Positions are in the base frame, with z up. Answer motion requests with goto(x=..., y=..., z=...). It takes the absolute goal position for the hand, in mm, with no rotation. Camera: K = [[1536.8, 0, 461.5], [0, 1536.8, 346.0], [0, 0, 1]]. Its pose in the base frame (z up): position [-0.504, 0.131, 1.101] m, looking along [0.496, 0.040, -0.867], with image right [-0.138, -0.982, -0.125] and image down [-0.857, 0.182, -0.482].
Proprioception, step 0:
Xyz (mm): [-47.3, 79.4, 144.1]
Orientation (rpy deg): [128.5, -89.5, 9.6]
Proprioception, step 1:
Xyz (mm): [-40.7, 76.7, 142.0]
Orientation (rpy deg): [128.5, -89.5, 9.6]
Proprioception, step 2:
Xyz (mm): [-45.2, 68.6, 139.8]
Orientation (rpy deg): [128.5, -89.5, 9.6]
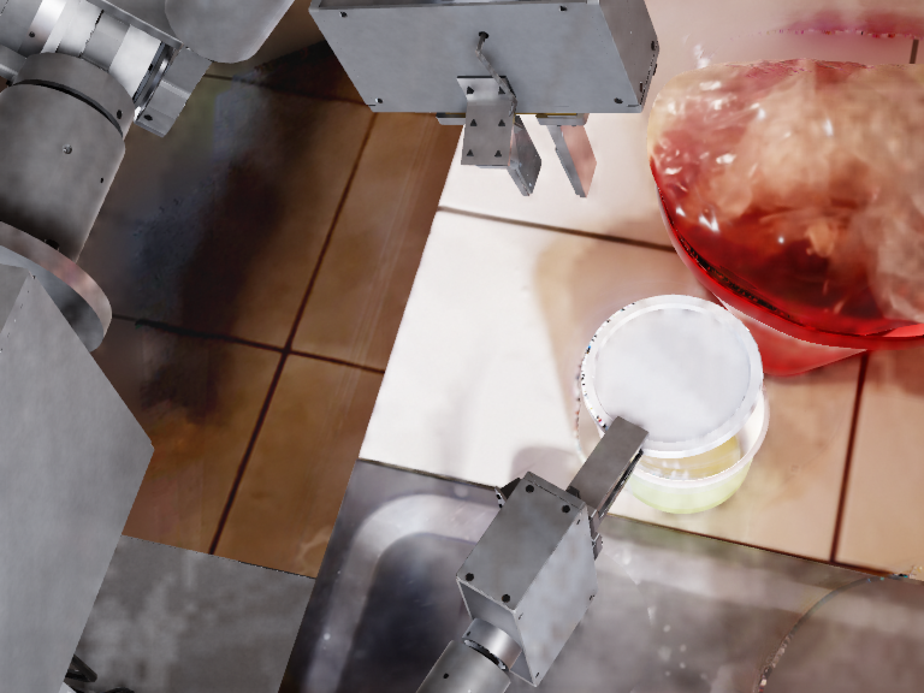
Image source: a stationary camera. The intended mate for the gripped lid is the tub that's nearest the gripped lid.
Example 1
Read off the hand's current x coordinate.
-45.2 mm

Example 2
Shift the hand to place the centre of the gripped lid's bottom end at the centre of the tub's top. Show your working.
Now at [-45.2, 68.6, 139.8]
Move by [-16.4, -3.4, -17.2]
x: -45.2 - 16.4 = -61.6
y: 68.6 - 3.4 = 65.2
z: 139.8 - 17.2 = 122.6
Answer: goto(x=-61.6, y=65.2, z=122.6)
